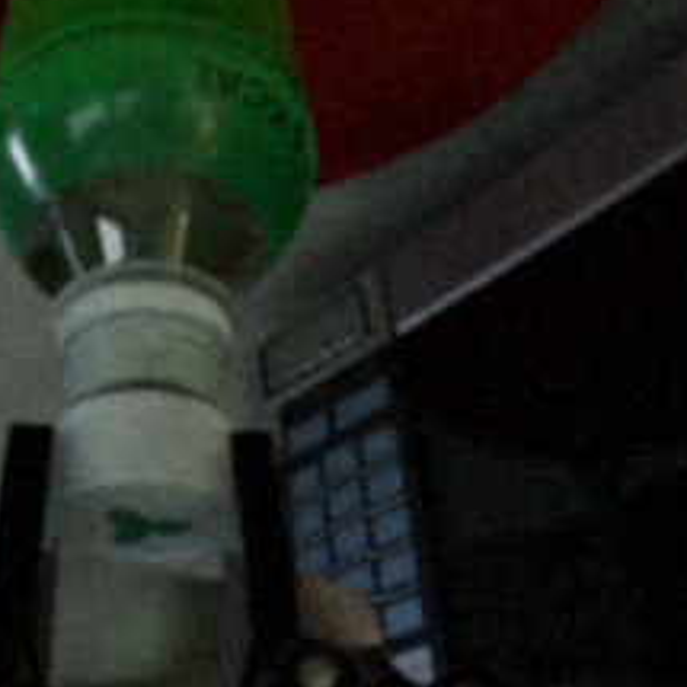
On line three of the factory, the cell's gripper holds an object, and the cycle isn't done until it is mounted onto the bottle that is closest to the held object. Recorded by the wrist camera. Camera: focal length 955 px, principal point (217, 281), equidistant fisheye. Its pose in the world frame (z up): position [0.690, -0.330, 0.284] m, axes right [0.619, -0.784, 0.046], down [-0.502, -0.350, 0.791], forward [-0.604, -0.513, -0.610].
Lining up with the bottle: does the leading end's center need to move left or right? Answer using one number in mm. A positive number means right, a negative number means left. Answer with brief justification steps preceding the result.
Leading end at (144, 437), bottle at (145, 417)
Gap along the axis ≈ 2.0 mm
Pushed straight on, it lands at (144, 427)
Its miss has a component of 1.4 px left
Scale that way ≈ 6.09 px/mm
Offset = 1.4 / 6.09 = 0.2 mm
Answer: 0.2

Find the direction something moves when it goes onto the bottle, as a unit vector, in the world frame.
[0.00, 0.00, -1.00]

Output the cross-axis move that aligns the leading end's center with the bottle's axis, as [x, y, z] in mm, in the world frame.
[2.7, 1.6, 0.0]

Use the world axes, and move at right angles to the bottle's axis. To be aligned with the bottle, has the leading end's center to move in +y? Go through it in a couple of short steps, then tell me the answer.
Move right ≈ 0.2 mm, along [0.57, -0.82, 0.00]
Move away from the camera ≈ -3.2 mm, along [-0.82, -0.57, 0.00]
y: 0.2 × -0.82 + -3.2 × -0.57 = 1.7 mm
Answer: yes

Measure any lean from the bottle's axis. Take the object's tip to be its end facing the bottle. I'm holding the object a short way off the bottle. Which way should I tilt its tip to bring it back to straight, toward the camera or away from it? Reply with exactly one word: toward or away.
toward

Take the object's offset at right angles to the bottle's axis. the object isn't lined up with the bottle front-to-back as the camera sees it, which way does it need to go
forward, toward the camera

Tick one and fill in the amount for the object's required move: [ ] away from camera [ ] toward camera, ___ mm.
Toward camera, 3.2 mm

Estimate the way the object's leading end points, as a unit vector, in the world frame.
[-0.02, -0.03, -1.00]

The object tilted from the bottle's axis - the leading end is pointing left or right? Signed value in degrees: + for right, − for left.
1
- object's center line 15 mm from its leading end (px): (143, 519)
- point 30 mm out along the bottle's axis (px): (147, 592)
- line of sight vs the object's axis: 60°
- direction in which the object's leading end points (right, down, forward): [-0.04, -0.77, 0.64]
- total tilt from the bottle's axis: 2°
